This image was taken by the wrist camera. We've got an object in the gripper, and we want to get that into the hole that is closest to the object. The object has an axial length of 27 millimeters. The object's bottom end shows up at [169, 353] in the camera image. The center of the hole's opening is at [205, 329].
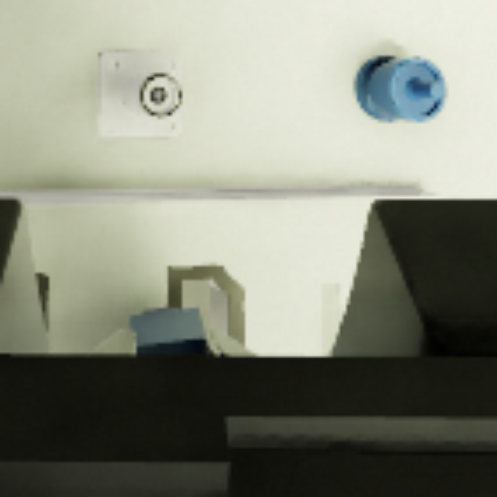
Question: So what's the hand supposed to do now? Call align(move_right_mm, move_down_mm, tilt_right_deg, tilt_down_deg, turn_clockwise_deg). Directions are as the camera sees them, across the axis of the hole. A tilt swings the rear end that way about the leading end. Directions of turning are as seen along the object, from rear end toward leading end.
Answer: align(8.9, -2.6, 15, -2, 0)
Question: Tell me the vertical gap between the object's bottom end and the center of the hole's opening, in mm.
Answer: 4 mm
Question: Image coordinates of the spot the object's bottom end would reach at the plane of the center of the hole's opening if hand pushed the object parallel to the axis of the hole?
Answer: [162, 347]
